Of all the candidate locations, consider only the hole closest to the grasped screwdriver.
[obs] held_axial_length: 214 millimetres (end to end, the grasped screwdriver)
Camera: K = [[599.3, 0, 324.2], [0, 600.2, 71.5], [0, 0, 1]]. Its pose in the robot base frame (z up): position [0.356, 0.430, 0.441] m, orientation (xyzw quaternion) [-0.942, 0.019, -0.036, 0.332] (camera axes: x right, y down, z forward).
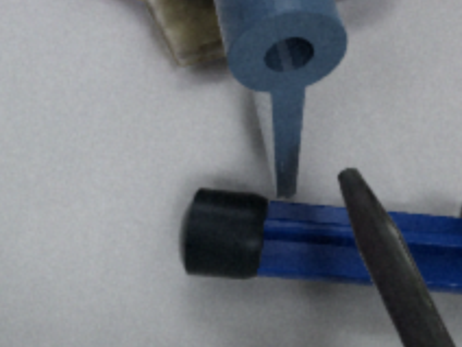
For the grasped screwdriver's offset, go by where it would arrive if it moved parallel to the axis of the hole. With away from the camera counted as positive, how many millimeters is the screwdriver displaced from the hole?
9 mm
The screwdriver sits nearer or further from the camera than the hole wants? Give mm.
Further, 9 mm.
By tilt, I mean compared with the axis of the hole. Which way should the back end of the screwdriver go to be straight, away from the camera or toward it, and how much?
Away from the camera, 5 degrees.
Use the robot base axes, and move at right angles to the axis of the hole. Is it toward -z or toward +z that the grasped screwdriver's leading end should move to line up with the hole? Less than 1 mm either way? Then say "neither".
+z
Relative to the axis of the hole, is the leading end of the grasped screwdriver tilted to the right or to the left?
Left
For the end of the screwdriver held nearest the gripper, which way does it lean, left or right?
right
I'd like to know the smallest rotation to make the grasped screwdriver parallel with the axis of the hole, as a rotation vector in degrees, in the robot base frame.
[6, 1, -5]
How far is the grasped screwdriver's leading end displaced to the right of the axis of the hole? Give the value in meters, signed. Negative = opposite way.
0.003
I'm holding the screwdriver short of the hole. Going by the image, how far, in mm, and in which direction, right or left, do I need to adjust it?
3 mm, left
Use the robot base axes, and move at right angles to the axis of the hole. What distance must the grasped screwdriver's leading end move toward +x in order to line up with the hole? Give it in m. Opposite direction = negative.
-0.005
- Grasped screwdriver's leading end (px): [346, 172]
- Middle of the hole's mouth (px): [289, 55]
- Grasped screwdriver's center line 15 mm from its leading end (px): [385, 257]
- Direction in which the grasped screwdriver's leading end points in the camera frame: [-0.34, -0.67, 0.66]
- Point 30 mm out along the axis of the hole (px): [339, 226]
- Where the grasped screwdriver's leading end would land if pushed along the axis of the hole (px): [317, 82]
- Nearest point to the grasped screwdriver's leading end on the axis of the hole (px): [317, 150]
